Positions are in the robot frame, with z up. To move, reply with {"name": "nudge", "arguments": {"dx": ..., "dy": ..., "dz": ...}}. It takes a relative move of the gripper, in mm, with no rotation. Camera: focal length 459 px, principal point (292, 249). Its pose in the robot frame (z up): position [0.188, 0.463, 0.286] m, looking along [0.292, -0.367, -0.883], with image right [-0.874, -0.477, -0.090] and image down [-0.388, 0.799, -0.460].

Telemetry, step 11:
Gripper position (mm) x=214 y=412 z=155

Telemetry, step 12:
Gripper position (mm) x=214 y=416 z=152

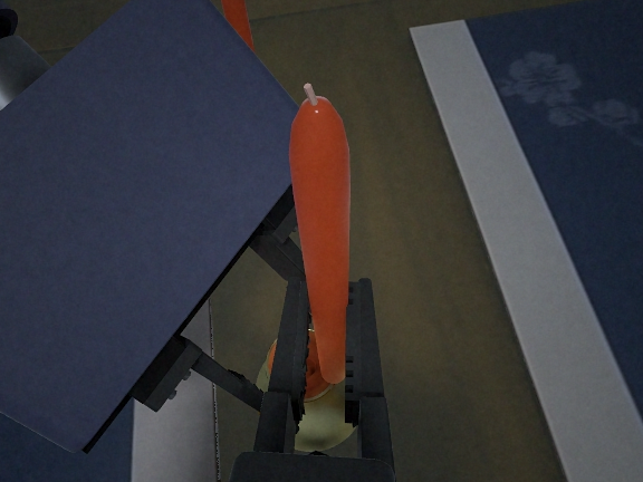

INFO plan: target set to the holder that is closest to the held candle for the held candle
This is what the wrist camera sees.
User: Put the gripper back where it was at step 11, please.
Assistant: {"name": "nudge", "arguments": {"dx": 0, "dy": -4, "dz": 3}}
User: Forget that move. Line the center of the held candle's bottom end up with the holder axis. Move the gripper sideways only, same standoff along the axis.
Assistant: {"name": "nudge", "arguments": {"dx": 15, "dy": 3, "dz": 0}}
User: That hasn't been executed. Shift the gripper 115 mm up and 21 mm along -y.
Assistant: {"name": "nudge", "arguments": {"dx": 0, "dy": -21, "dz": 115}}
